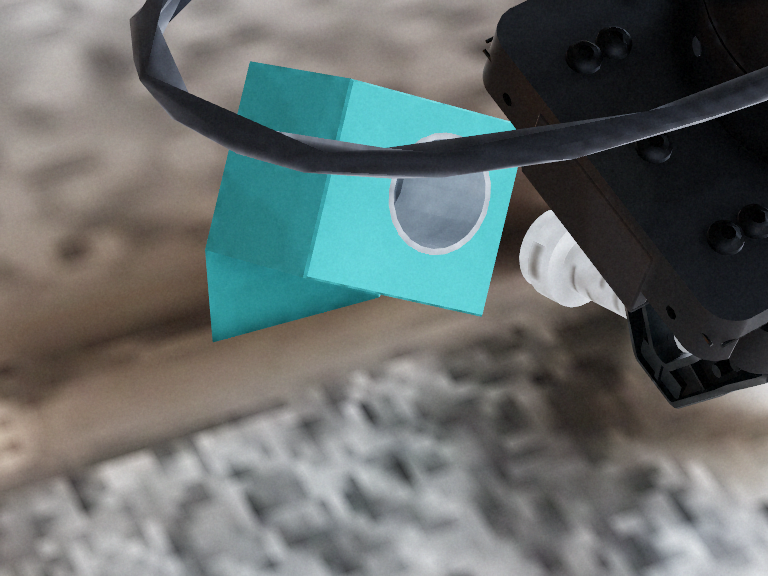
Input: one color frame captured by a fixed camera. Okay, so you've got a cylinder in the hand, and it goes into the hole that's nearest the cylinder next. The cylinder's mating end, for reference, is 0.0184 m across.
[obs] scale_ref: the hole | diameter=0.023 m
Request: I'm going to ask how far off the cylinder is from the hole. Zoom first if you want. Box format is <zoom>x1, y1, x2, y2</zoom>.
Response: <zoom>360, 60, 660, 360</zoom>
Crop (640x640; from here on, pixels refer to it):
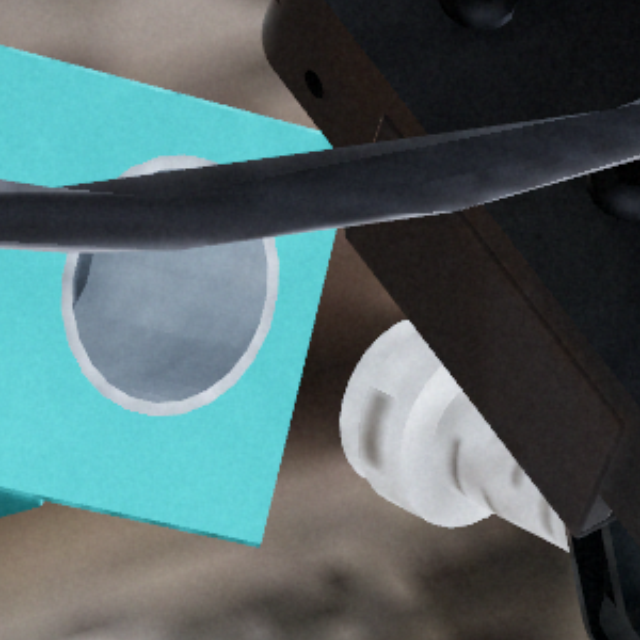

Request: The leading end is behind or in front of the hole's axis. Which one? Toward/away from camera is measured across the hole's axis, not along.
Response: behind

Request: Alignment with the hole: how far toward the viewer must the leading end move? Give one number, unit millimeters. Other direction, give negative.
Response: +5.7

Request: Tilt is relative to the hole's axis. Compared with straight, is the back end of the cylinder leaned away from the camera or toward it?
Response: Away from the camera

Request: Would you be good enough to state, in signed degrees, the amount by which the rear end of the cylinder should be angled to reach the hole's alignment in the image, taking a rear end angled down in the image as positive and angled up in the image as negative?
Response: -10°

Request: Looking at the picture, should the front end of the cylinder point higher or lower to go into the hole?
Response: lower

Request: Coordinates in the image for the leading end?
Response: [405, 398]

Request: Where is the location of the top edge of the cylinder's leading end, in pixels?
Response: [436, 313]

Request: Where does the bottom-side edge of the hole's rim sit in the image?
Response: [144, 401]

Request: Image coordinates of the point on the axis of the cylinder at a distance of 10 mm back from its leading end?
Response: [475, 433]

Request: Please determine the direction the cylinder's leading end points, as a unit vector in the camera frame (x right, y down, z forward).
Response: [-0.61, -0.34, 0.72]

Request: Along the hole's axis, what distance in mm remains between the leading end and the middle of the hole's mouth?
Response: 33.3 mm

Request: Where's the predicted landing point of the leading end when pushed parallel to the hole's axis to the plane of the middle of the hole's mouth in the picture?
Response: [204, 350]

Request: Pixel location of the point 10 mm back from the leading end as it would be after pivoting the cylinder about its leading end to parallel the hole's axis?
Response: [469, 413]

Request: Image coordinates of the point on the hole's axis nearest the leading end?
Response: [371, 330]
